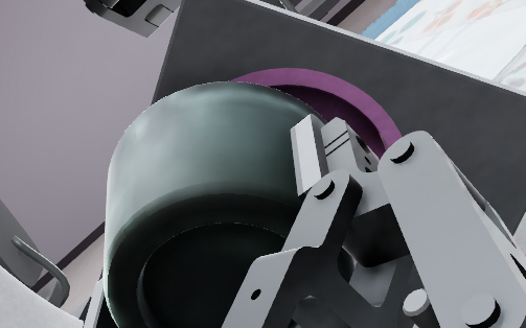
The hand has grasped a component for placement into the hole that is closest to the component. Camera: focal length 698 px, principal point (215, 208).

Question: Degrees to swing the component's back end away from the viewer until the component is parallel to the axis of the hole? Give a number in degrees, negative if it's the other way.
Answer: -13.6

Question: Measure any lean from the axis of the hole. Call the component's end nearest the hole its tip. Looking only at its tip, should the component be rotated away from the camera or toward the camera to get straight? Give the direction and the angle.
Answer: Away from the camera, 13.6°

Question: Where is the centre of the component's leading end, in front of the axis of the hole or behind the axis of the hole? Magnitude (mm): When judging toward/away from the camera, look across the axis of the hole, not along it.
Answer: 10.3 mm in front

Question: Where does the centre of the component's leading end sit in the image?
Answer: (229, 195)

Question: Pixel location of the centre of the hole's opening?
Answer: (284, 196)

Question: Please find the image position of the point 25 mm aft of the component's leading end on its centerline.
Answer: (229, 241)

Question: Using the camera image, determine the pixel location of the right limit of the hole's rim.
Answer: (397, 190)

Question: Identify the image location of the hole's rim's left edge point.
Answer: (173, 202)

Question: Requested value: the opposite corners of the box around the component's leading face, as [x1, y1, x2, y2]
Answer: [107, 81, 353, 289]

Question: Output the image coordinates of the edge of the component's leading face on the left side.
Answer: (108, 201)

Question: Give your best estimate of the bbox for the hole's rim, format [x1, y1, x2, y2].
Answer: [173, 84, 397, 296]

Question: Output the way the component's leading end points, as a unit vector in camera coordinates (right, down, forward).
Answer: [0.02, -0.55, 0.84]

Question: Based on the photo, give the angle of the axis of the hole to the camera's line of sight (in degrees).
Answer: 18.9

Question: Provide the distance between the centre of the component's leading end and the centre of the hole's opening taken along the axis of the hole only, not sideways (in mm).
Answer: 26.5

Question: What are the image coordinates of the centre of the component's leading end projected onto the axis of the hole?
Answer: (288, 222)

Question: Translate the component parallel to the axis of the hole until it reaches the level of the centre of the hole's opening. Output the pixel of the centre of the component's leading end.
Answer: (231, 171)
